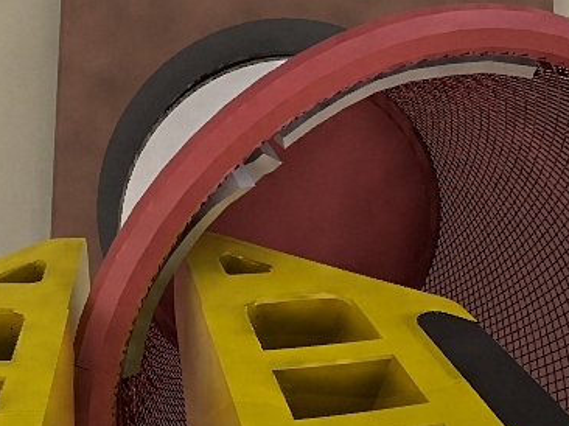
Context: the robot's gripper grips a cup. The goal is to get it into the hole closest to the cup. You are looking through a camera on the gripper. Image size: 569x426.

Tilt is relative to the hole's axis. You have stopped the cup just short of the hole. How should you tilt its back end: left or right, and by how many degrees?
Left, 5°
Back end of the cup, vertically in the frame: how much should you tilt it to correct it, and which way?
6°, up
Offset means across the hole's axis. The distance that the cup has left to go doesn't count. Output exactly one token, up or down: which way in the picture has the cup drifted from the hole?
down
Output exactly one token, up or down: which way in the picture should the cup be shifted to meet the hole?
up
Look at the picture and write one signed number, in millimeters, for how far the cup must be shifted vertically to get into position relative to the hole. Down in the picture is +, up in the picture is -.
-2.8 mm
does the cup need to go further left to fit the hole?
no
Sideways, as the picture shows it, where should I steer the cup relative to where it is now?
Further right
